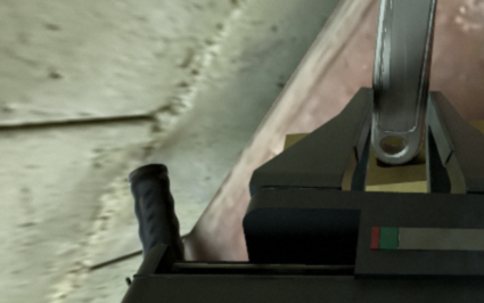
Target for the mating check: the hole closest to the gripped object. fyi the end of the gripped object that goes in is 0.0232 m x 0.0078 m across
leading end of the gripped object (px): (394, 160)
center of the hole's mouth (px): (403, 157)
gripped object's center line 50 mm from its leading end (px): (402, 70)
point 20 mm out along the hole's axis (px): (403, 126)
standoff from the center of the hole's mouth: 7 mm
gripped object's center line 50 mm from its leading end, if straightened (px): (392, 71)
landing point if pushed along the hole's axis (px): (394, 171)
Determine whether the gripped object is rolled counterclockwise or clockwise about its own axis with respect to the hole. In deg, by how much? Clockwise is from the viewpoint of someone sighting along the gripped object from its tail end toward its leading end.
clockwise, 5°
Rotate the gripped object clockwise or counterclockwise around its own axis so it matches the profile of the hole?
counterclockwise
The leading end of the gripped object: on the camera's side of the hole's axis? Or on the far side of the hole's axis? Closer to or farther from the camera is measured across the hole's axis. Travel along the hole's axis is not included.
camera's side
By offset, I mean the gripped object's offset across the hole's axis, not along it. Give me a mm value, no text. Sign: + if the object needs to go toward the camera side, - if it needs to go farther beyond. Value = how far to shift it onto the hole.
-8
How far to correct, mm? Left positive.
-4 mm
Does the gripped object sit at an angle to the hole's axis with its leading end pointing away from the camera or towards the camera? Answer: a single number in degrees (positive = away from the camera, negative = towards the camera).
-1
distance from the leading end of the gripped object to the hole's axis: 9 mm
